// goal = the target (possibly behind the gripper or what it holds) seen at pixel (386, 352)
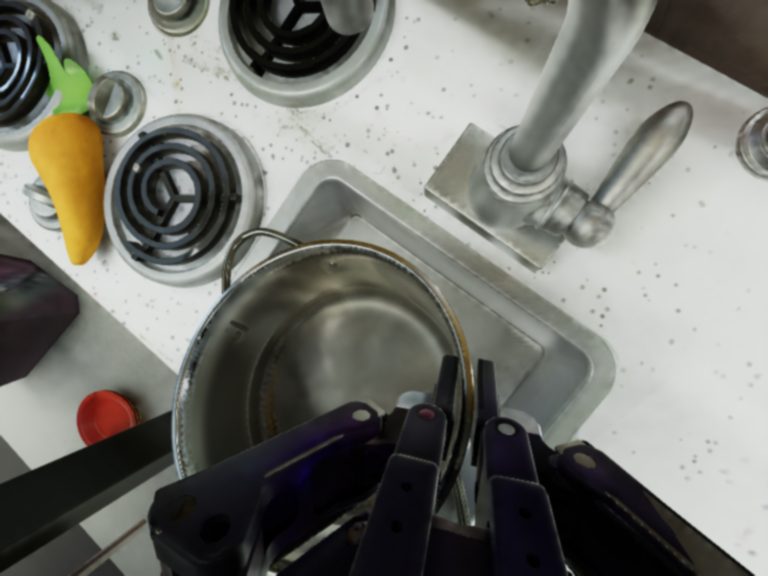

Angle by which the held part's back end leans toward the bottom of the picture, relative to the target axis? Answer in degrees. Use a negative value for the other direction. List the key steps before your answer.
Leading end at (357, 393)
50 mm back along its center line: (319, 384)
If it were straight, that would be at (327, 428)
The difference has a component of 40.9 px toward the top of the picture
At about 2.38 px/mm, that's 40.9 / 2.38 = 17.2 mm
Its back end leans asin(17.2 / 50) = 20° that way, so its leading end points toward the bottom of the picture
Answer: -20
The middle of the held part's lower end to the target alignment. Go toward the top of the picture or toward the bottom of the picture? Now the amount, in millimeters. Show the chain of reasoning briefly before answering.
Leading end at (357, 393), target at (386, 352)
Gap along the axis ≈ 50.7 mm
Pushed straight in, it lands at (376, 373)
Its miss has a component of 20.9 px toward the bottom of the picture
Scale that way ≈ 1.43 px/mm
Offset = 20.9 / 1.43 = 14.6 mm
Answer: 14.6 mm up
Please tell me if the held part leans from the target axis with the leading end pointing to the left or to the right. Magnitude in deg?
6° right
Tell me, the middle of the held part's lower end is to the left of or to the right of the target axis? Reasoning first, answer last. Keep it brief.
Leading end at (357, 393), target at (386, 352)
Gap along the axis ≈ 50.7 mm
Pushed straight in, it lands at (376, 373)
Its miss has a component of 10.4 px to the left
Scale that way ≈ 1.4 px/mm
Offset = 10.4 / 1.4 = 7.4 mm
Answer: left
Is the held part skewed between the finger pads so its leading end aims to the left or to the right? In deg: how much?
5° right
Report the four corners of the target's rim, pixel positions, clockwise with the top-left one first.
(326, 170), (602, 363), (451, 549), (210, 343)
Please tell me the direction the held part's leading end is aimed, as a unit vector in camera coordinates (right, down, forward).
[0.26, 0.36, 0.90]
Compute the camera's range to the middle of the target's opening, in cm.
24.5 cm
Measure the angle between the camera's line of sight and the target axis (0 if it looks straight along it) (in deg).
14
